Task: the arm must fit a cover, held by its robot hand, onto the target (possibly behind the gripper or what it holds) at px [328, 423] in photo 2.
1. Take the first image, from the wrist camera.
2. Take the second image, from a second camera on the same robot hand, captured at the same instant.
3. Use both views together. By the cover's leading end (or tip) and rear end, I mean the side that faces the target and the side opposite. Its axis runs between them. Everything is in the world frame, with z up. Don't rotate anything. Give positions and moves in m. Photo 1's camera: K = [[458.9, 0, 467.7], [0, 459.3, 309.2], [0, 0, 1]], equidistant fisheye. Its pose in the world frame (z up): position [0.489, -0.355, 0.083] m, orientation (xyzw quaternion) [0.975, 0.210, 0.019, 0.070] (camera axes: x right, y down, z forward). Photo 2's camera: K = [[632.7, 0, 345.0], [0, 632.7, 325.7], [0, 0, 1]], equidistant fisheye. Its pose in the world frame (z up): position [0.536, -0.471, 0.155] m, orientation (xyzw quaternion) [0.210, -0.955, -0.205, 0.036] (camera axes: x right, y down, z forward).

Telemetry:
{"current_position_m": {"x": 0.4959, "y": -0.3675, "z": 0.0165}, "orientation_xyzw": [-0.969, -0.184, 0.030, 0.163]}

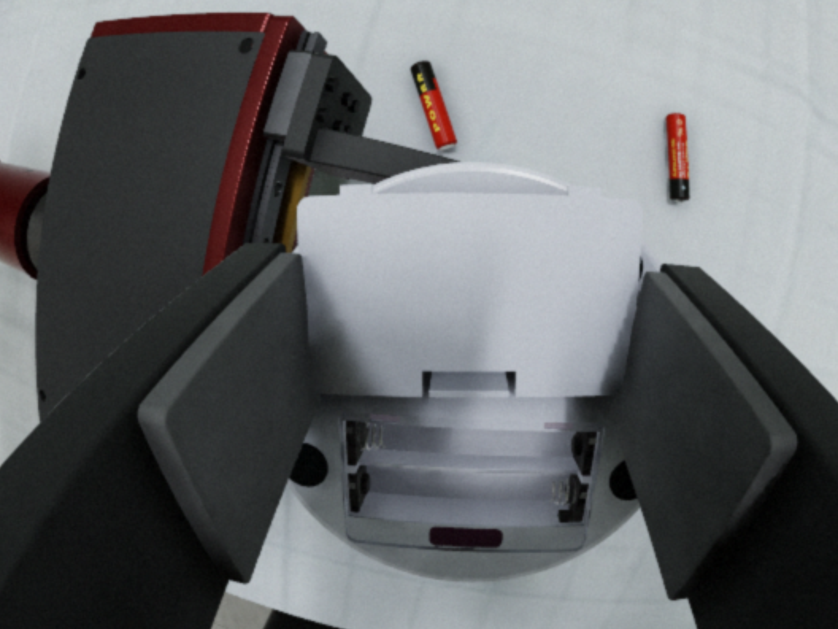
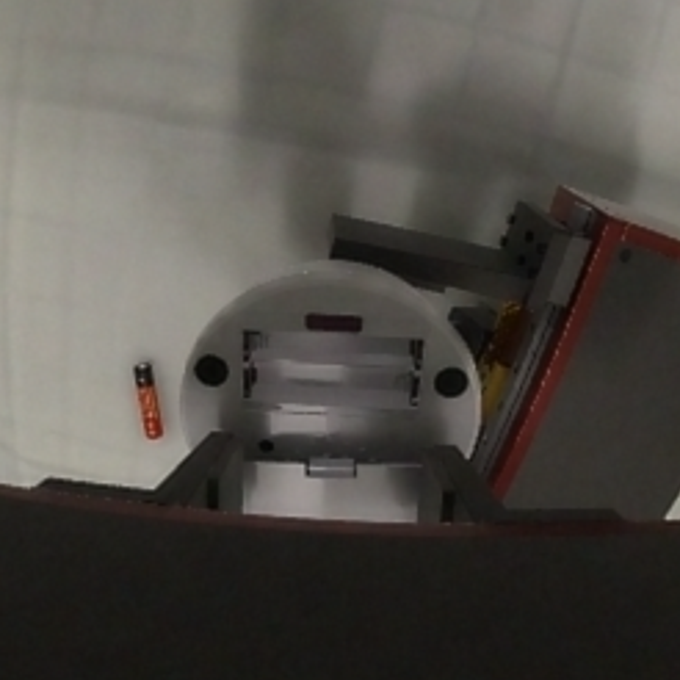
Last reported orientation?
[-0.969, -0.184, 0.030, 0.163]
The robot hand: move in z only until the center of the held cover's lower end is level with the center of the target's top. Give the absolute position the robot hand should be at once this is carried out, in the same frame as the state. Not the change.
{"x": 0.4959, "y": -0.3675, "z": 0.0117}
